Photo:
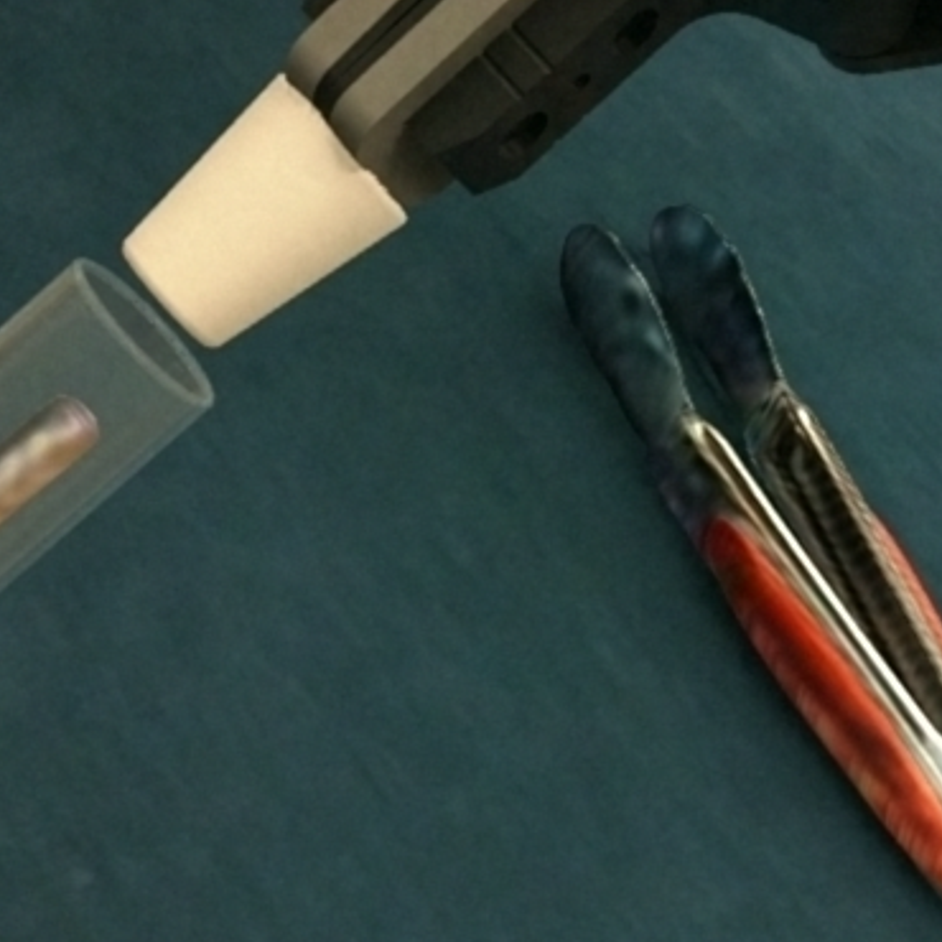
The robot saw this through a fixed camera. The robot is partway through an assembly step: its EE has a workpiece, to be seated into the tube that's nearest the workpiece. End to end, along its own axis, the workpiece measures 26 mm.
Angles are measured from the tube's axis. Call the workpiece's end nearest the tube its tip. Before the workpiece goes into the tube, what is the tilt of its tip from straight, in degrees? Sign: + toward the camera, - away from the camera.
+4°

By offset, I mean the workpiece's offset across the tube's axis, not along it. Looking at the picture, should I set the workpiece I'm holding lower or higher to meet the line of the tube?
lower

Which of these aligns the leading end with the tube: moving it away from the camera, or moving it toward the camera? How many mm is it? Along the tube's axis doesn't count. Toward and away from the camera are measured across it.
6 mm toward

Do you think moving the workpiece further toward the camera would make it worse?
No

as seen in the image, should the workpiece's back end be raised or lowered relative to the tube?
it should be raised.

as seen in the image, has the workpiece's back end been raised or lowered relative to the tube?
it's been lowered.
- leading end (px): [166, 298]
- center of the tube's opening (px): [147, 330]
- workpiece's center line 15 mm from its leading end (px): [270, 210]
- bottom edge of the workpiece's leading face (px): [213, 351]
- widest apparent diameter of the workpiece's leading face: 142 px
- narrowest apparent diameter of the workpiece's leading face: 16 px
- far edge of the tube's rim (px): [159, 319]
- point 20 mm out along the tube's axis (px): [284, 207]
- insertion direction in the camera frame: [-0.75, 0.66, 0.07]
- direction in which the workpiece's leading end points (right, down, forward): [-0.76, 0.65, 0.00]
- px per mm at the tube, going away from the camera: 1.8
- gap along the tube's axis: 3 mm
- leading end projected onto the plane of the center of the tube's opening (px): [147, 316]
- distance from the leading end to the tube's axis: 6 mm
